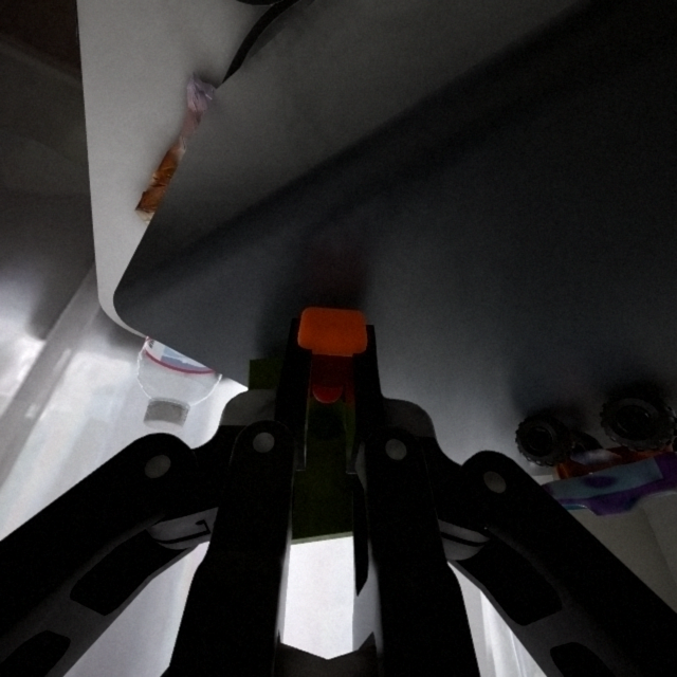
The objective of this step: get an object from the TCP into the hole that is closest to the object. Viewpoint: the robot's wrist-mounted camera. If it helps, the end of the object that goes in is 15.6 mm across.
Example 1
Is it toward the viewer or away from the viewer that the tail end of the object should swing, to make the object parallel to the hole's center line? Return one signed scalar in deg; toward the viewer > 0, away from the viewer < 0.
21.9
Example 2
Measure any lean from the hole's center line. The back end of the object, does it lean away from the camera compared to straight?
Yes
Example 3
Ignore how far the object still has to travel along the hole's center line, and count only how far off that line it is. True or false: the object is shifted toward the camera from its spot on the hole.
False
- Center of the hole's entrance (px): (325, 415)
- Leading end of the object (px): (326, 398)
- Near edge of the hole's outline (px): (322, 440)
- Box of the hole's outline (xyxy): [300, 393, 349, 440]
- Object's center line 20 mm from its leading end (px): (331, 350)
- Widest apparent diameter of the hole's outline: 49 px
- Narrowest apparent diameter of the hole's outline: 47 px
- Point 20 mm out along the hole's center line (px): (328, 392)
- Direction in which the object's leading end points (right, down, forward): [-0.09, 0.82, 0.57]
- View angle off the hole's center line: 20.3 deg
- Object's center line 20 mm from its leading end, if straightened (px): (329, 370)
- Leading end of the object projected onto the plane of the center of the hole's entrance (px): (325, 407)
